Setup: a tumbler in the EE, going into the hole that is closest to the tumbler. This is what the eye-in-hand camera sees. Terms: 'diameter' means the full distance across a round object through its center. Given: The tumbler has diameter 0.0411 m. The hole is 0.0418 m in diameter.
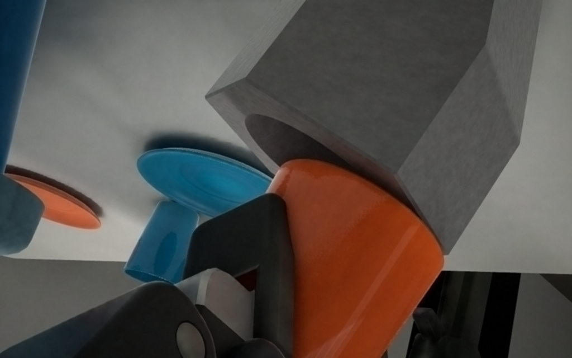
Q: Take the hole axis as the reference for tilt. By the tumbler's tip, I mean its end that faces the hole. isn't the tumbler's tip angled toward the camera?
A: no

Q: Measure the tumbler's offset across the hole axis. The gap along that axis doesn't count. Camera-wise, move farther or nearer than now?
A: Farther

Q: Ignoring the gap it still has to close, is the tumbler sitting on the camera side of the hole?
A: Yes

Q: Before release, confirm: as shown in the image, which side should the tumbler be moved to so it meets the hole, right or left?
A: Left

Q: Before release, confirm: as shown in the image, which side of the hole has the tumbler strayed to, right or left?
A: Right

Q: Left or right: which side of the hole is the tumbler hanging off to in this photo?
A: right
